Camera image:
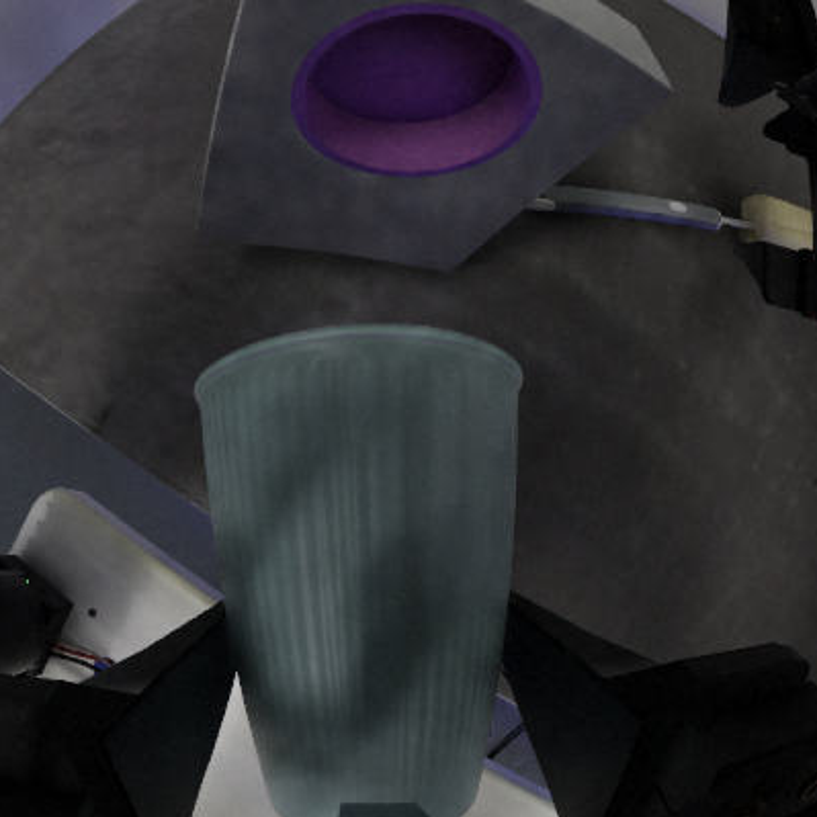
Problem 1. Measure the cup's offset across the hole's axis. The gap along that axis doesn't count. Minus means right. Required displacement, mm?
-25.9 mm
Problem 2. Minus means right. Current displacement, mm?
25.9 mm
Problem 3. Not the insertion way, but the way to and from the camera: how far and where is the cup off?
12.8 mm too close to the camera
